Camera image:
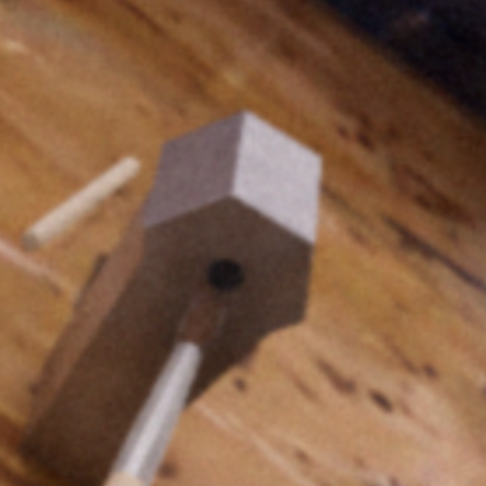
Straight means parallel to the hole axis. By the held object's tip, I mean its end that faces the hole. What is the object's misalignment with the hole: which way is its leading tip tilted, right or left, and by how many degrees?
Right, 9 degrees

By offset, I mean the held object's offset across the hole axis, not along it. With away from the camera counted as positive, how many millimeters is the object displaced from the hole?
2.1 mm

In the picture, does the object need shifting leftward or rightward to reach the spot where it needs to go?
It needs shifting rightward.
